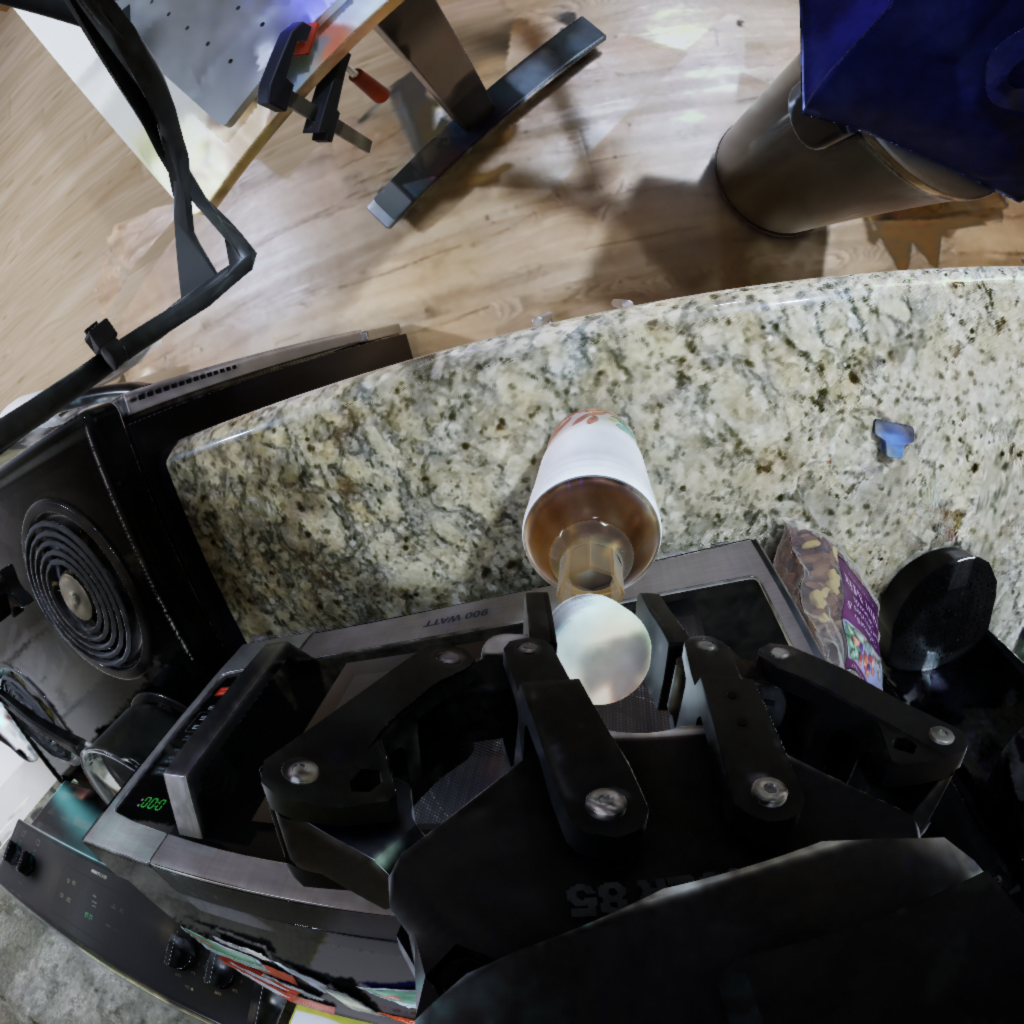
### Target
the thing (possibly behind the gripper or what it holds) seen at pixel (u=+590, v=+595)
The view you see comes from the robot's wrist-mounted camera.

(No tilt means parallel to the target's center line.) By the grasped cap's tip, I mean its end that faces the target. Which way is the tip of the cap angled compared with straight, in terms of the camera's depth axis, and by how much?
Away from the camera, 21.6°
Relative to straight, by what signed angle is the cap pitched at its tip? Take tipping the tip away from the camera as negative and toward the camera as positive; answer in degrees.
-21.6°
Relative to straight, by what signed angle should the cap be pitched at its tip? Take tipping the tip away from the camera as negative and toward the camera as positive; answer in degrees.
+21.6°
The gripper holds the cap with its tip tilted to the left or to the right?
The tip is tilted to the left.
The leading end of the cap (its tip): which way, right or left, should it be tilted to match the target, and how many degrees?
Right, 9.0°
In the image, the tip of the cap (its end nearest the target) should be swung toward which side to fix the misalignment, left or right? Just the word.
right
